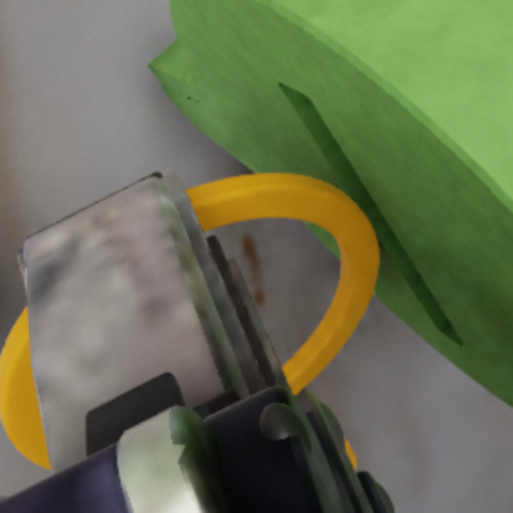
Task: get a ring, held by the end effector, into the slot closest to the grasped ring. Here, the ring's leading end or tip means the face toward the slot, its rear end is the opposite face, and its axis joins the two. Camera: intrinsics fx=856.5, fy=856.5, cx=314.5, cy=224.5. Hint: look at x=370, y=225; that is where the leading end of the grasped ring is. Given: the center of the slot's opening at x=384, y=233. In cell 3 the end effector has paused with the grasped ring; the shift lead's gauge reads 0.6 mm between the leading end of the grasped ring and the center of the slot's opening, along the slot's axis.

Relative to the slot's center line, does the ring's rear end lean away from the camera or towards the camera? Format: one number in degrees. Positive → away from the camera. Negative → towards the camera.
4
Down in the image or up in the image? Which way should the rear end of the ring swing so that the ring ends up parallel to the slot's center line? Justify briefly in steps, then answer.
Leading end at x=370, y=225
50 mm back along its center line: x=98, y=410
If it were straight, that would be at x=132, y=460
The difference has a component of 61.3 px up in the image
At about 6.73 px/mm, that's 61.3 / 6.73 = 9.1 mm
Its rear end leans asin(9.1 / 50) = 10° that way, so its leading end points down in the image
So: Down
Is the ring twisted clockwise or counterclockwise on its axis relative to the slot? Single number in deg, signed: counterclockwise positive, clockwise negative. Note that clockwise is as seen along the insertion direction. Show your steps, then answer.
Across its leading end, its midline runs from x=363, y=217 to x=376, y=233
Matched to the slot, that would run from x=364, y=219 to x=376, y=231
So it's rolled about 15° clockwise
So: -15
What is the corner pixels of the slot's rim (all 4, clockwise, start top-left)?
x=275, y=80, x=308, y=95, x=468, y=351, x=438, y=330
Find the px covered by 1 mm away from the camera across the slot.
1.4
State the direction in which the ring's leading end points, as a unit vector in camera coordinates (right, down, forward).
[0.83, -0.56, 0.10]
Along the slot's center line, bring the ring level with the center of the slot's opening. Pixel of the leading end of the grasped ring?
x=373, y=222
